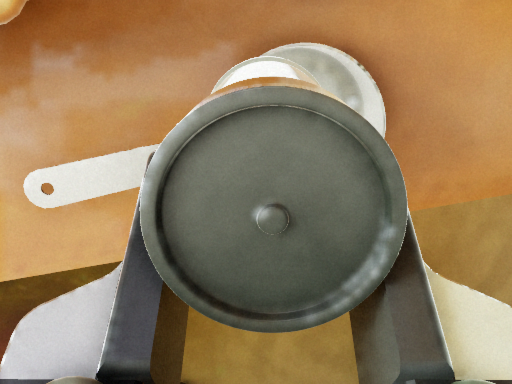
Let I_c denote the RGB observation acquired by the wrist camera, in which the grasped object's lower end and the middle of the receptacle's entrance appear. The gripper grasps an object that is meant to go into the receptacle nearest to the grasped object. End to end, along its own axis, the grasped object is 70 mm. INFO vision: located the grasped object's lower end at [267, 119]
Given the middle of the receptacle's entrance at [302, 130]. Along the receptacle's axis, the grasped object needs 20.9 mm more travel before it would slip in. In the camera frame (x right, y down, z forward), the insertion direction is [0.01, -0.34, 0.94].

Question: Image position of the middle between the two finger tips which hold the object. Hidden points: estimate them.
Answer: [267, 181]

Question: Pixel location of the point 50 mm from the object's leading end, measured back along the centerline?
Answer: [270, 173]

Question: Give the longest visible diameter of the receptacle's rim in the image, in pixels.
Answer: 164 px

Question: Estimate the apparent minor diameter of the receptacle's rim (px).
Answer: 157 px

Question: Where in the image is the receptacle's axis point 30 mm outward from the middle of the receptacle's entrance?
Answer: [313, 153]

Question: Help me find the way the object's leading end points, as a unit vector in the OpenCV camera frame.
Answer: [0.02, -0.34, 0.94]

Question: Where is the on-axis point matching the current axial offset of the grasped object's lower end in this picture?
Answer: [309, 145]

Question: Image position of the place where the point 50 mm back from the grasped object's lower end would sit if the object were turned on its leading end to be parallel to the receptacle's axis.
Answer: [273, 172]

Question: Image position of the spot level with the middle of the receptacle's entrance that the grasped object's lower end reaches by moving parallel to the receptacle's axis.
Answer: [266, 108]

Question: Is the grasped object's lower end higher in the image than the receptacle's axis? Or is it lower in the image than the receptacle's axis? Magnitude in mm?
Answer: higher, 7.4 mm

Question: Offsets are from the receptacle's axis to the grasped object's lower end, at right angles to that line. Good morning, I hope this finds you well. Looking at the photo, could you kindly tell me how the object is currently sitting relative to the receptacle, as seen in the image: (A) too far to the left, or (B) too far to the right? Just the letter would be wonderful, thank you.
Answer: A

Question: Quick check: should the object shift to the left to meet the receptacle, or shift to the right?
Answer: It should shift to the right.

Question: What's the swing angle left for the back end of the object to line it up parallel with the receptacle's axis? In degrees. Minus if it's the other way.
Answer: -1

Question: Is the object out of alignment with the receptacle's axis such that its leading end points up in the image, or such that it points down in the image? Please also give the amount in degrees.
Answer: 0°

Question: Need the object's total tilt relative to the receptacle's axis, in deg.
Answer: 1°
